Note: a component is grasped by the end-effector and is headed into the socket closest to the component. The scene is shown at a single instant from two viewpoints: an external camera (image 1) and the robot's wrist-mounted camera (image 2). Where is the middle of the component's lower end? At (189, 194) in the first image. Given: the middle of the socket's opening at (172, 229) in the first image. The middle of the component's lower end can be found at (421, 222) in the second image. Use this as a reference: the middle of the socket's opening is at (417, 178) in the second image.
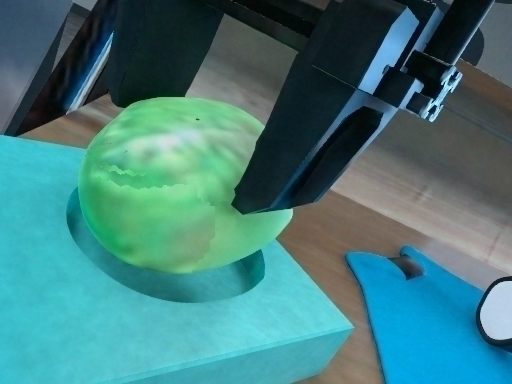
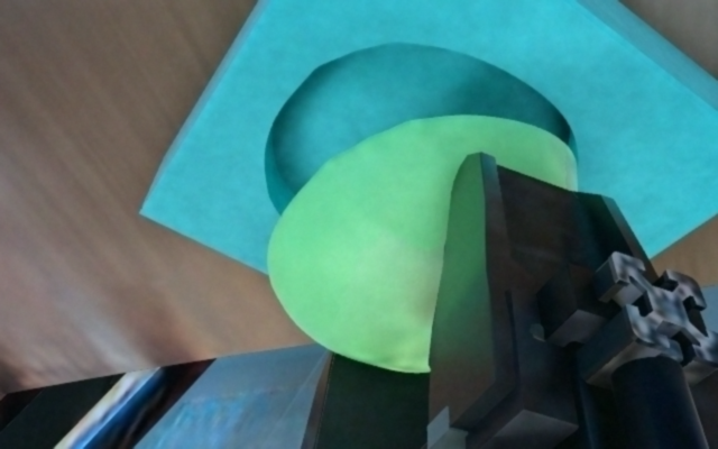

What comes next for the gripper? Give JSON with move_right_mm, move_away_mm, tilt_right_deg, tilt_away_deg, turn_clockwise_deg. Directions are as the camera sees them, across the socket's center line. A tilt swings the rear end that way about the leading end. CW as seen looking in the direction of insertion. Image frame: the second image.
{"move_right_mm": -0.9, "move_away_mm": 0.3, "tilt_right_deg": -20, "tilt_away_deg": -11, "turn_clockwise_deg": 0}
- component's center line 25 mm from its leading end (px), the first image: (196, 124)
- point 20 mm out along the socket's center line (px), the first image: (197, 178)
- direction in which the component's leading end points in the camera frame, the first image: [-0.17, 0.76, 0.62]
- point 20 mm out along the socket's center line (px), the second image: (417, 243)
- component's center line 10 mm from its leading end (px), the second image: (439, 261)
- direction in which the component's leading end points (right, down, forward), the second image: [-0.29, -0.76, 0.58]
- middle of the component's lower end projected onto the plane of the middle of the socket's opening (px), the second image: (421, 177)
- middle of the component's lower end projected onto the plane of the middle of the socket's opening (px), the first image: (172, 231)
